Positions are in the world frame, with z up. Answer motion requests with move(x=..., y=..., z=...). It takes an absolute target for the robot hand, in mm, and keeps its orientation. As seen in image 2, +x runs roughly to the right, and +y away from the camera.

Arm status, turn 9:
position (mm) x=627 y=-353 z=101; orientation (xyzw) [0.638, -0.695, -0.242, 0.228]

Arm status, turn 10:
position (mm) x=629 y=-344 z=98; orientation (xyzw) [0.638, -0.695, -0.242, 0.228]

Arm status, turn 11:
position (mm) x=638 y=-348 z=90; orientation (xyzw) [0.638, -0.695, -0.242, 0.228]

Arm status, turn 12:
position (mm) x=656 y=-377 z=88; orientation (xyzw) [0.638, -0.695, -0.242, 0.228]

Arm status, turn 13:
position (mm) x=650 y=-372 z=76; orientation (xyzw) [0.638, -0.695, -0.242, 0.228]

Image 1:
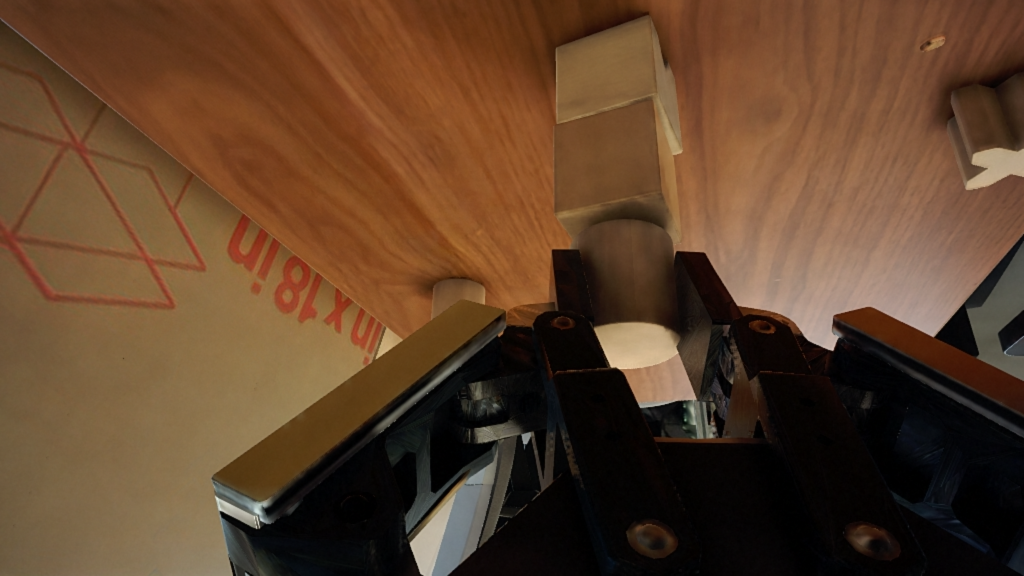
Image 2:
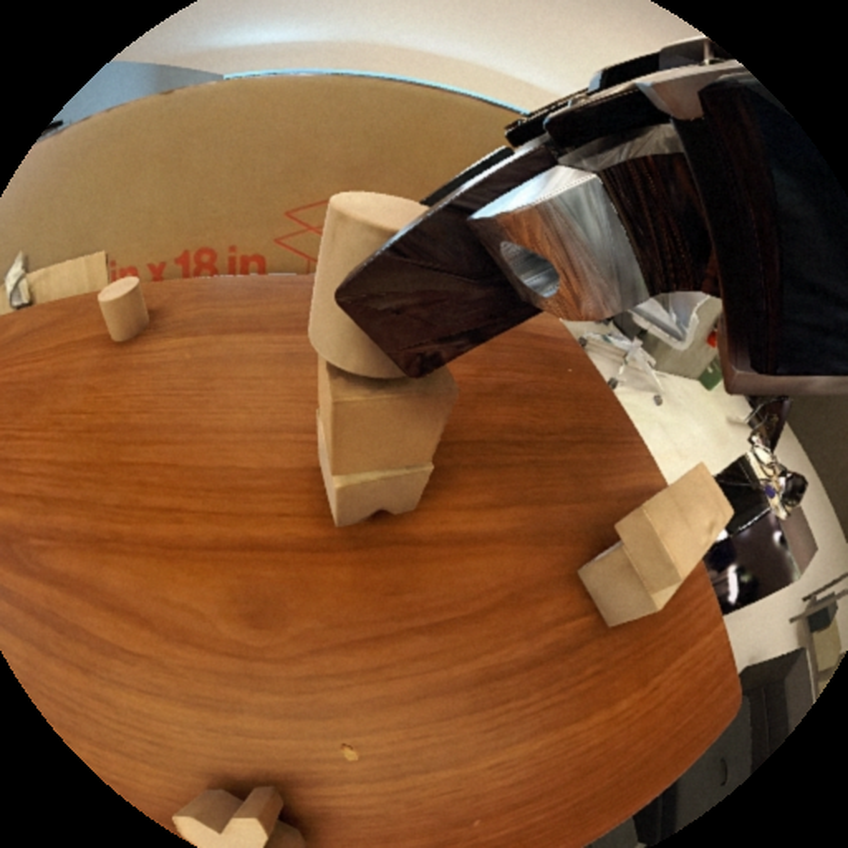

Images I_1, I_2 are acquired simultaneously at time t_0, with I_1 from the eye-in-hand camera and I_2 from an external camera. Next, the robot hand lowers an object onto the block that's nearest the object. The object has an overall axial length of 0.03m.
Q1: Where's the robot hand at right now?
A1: x=650 y=-372 z=76

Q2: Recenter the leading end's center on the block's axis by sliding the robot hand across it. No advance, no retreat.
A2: move(x=654, y=-372, z=76)
